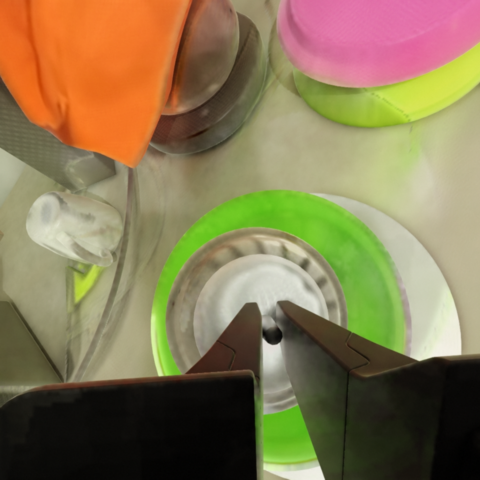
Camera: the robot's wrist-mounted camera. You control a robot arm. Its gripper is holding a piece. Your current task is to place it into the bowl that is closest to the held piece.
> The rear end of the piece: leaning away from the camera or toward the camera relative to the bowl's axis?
toward
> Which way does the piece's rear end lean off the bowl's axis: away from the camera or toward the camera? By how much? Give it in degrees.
26.2° toward
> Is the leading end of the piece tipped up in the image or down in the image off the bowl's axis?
up
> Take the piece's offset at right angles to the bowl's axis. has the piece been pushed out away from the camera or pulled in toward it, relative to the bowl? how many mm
pulled in toward the camera, 14.6 mm
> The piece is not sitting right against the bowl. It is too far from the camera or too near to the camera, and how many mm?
Too near to the camera, by 14.6 mm.
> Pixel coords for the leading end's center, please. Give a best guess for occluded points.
[257, 317]
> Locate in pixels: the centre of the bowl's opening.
[259, 313]
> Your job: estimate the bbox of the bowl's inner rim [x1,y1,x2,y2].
[153, 194, 404, 465]
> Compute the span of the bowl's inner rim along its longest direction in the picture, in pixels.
271
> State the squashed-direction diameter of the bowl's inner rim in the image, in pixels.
249
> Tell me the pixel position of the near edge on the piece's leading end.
[346, 322]
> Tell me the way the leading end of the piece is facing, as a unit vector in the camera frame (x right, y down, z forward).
[-0.05, 0.12, 0.99]
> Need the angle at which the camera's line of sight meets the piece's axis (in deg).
9.2
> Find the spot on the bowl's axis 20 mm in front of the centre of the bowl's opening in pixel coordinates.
[247, 312]
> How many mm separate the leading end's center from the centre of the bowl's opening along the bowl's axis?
43.8 mm
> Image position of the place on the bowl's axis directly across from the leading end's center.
[229, 310]
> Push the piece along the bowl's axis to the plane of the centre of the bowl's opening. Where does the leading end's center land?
[282, 319]
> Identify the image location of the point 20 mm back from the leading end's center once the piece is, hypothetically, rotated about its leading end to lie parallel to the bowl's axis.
[240, 315]
